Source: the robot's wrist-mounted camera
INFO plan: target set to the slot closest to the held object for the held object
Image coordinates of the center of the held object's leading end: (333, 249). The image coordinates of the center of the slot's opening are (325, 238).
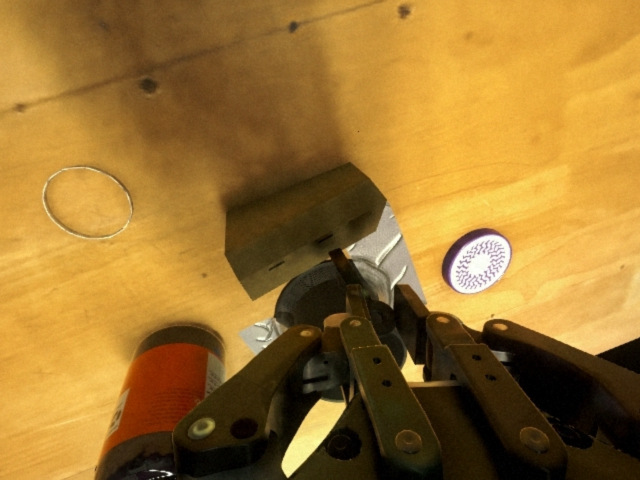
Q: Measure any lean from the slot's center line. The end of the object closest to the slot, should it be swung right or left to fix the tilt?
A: It should be swung left.

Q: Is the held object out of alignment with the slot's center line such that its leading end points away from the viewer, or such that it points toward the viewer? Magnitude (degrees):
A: 12° away

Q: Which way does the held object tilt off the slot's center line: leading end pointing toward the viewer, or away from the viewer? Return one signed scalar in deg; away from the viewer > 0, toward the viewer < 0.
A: +12

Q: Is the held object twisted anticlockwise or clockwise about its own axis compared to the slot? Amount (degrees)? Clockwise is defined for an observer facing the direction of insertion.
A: Unclear from this view: somewhere between 16° clockwise and 17° anticlockwise. I'd look again from closer, or from another side.

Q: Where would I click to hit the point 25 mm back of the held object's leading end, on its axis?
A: (354, 283)

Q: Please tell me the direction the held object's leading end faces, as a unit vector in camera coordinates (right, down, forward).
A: [-0.43, -0.72, 0.54]

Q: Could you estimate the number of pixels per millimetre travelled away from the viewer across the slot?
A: 0.6

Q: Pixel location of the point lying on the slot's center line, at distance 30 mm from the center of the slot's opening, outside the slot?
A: (354, 280)

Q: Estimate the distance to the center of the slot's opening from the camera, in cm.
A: 19.6 cm

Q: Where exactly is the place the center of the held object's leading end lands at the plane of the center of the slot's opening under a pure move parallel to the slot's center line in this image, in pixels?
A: (326, 239)
